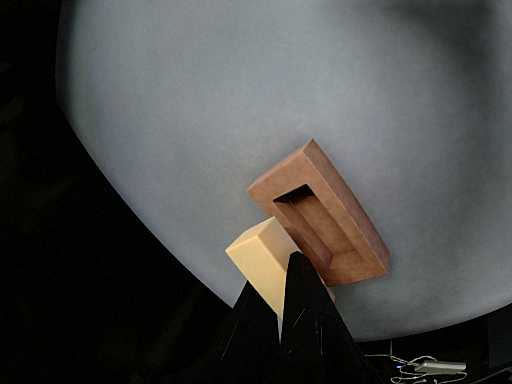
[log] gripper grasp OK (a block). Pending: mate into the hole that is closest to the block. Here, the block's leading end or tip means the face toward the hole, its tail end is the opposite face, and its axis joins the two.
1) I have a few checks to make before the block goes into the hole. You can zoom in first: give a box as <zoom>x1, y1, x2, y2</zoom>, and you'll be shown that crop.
<zoom>190, 140, 430, 380</zoom>
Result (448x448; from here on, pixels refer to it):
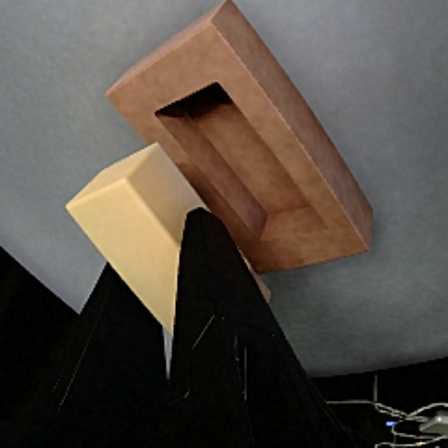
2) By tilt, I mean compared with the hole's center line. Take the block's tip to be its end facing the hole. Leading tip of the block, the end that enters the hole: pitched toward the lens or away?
Away
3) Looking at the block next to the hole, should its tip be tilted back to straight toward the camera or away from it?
Its tip should be tilted back toward the camera.
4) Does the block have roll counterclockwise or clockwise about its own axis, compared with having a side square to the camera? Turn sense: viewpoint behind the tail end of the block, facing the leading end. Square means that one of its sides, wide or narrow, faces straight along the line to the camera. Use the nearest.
clockwise
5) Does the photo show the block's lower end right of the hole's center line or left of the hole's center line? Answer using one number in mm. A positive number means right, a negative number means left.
-7.9
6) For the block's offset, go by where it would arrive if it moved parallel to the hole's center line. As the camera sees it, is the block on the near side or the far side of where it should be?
the far side
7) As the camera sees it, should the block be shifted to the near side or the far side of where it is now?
the near side
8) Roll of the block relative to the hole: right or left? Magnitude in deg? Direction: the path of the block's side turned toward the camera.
left, 1 degree
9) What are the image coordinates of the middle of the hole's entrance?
[245, 173]
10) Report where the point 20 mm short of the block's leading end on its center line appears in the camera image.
[165, 277]
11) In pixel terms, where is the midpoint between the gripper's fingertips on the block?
[166, 233]
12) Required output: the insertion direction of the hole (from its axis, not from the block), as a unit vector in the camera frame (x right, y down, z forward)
[0.47, -0.52, 0.72]
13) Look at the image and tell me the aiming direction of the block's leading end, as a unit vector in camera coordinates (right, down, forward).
[0.43, -0.31, 0.85]
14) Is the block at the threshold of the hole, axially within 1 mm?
no
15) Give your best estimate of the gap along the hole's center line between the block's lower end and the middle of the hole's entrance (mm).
22.4 mm
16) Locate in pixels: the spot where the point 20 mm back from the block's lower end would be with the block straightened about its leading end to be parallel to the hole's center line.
[161, 287]
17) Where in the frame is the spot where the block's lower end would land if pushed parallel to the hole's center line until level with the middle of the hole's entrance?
[214, 183]
